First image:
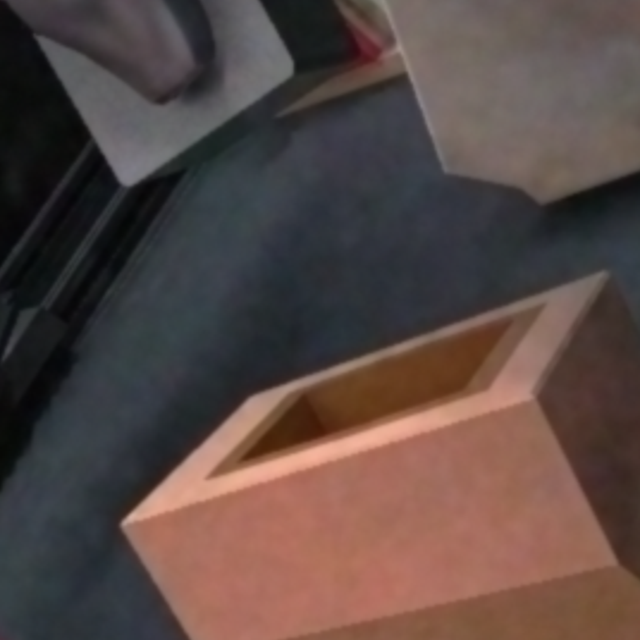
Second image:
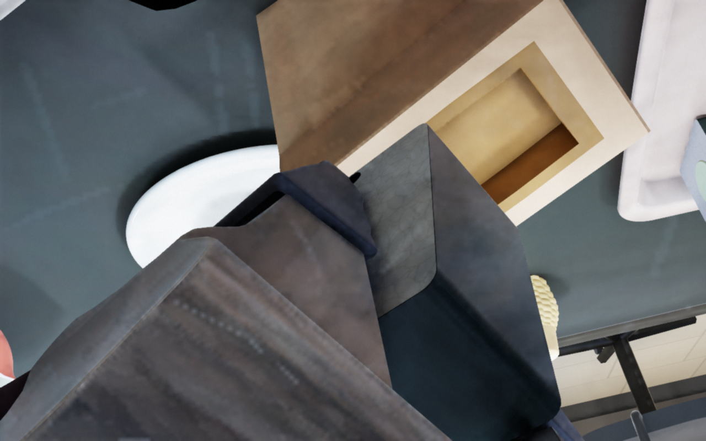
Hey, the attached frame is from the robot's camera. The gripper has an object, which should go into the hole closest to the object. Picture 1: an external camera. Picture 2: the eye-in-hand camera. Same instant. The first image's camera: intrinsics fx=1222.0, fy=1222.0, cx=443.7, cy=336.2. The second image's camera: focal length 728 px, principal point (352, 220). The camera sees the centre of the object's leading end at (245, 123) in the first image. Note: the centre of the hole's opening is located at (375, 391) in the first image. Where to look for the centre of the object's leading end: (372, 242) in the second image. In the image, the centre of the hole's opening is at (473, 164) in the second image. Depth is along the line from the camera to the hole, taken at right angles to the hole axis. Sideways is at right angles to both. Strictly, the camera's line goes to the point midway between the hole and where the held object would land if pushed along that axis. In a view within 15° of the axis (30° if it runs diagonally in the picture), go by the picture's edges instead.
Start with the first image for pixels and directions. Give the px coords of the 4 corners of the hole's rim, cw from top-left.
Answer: (305, 390), (515, 317), (462, 392), (233, 466)
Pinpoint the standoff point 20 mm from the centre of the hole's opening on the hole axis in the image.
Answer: (307, 266)
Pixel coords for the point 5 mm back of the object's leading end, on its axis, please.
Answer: (229, 94)
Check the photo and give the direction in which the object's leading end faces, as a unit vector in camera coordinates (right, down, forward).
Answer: [0.49, 0.87, 0.09]
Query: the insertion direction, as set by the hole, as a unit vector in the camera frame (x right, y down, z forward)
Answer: [0.44, 0.86, 0.25]
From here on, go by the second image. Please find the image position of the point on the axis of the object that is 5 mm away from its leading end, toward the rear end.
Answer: (370, 261)
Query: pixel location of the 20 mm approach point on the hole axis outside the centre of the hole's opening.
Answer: (500, 216)
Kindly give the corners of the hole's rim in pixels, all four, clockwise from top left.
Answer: (366, 184), (520, 64), (580, 145), (433, 251)
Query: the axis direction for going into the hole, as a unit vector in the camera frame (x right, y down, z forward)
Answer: [-0.10, -0.53, 0.84]
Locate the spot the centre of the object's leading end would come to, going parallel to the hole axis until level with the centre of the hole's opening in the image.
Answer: (346, 127)
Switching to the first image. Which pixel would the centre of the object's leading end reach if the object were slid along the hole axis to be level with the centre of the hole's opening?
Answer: (364, 346)
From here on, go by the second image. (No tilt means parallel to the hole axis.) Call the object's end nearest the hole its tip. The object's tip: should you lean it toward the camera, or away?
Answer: toward
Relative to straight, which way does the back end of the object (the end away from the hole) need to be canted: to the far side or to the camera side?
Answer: Far side
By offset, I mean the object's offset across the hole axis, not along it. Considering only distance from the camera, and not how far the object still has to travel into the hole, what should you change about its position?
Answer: Move it farther from the camera
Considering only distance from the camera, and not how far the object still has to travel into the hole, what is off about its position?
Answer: It is too close to the camera
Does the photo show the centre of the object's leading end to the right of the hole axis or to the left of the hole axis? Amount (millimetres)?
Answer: left, 20.9 mm
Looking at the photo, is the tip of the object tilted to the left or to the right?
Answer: To the right.
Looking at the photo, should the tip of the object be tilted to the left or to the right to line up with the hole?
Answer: To the left.
